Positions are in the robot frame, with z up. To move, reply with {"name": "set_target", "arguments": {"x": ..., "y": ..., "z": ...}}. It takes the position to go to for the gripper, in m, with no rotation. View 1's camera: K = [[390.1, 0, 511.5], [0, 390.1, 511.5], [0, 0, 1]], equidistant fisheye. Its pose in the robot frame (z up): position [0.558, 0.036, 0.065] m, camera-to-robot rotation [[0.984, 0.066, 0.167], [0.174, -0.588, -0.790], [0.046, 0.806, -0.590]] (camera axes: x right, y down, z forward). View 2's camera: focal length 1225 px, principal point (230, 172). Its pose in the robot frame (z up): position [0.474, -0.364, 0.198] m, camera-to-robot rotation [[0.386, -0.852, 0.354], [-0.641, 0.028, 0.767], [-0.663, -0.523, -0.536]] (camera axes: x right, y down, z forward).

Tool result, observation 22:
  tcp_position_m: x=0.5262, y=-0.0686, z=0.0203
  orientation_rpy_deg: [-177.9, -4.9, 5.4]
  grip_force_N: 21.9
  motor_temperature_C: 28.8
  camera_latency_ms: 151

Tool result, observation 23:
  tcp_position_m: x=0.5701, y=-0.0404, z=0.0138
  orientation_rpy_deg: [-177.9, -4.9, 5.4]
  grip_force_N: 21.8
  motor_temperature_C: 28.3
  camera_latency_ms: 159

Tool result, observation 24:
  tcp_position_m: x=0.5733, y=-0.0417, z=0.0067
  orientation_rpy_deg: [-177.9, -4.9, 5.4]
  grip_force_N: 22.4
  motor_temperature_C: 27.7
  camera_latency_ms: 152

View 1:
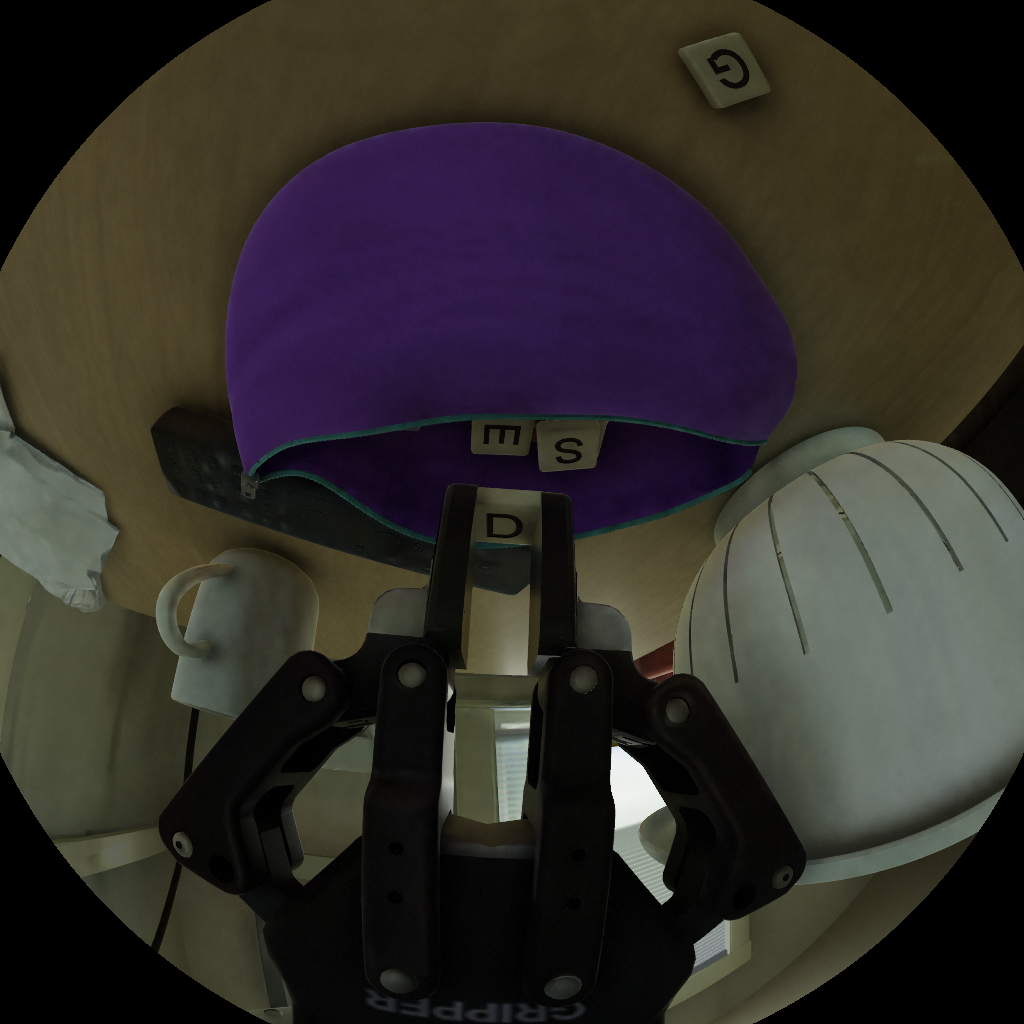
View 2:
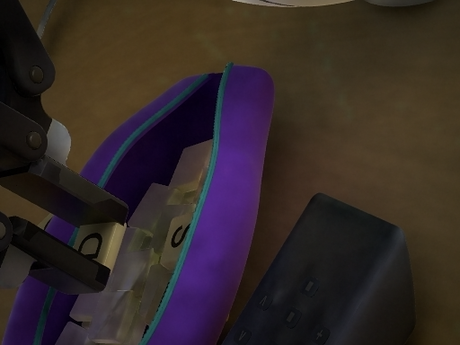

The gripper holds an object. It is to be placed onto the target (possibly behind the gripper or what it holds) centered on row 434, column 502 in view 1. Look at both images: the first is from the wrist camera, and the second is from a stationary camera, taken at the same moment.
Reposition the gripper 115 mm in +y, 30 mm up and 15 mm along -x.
{"name": "set_target", "arguments": {"x": 0.5583, "y": 0.0733, "z": 0.0367}}
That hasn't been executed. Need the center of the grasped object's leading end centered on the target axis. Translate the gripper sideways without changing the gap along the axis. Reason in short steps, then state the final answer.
Now at x=0.5733, y=-0.0417, z=0.0067
Move by x=0.0001, y=-0.0016, z=0.0000
x: 0.5733 + 0.0001 = 0.5734
y: -0.0417 - 0.0016 = -0.0433
z: 0.0067 + 0.0000 = 0.0067
Answer: {"name": "set_target", "arguments": {"x": 0.5734, "y": -0.0433, "z": 0.0067}}
